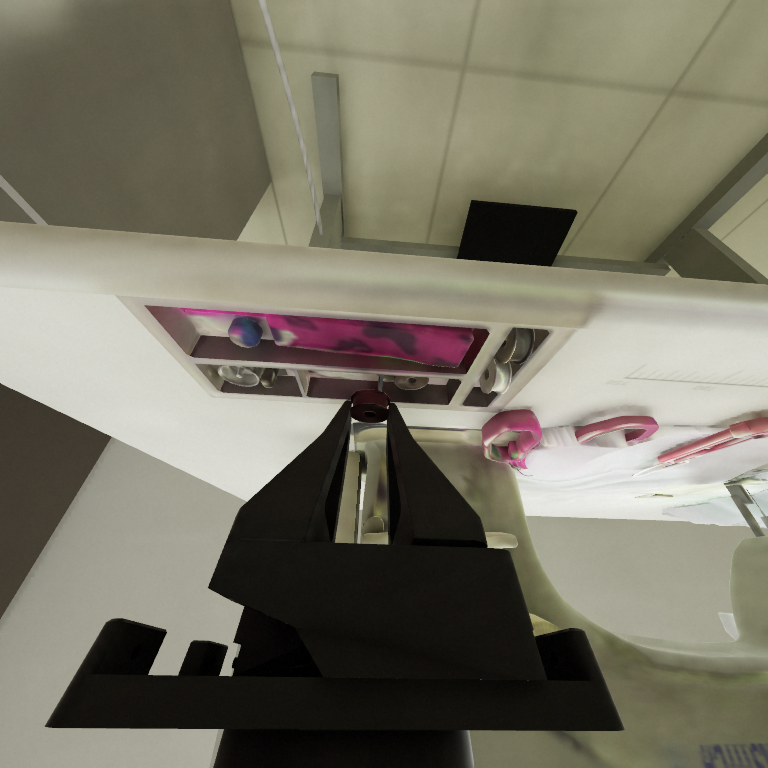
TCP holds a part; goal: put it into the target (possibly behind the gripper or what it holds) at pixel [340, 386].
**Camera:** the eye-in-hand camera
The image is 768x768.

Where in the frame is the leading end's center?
(370,399)

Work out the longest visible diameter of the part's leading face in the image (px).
40

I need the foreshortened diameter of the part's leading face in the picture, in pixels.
20

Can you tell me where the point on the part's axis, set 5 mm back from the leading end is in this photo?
(370,408)

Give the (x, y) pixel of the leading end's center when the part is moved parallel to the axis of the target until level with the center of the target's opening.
(371,379)

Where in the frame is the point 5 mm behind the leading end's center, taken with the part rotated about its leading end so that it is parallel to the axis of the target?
(370,408)

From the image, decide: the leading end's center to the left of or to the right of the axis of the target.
right

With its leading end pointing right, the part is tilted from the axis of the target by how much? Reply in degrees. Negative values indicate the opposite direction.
1

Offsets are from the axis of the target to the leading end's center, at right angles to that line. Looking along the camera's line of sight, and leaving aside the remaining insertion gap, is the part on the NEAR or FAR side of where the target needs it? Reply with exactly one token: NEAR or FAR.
NEAR

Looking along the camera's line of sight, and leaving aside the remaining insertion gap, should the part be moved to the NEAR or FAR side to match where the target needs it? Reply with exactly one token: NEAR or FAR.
FAR
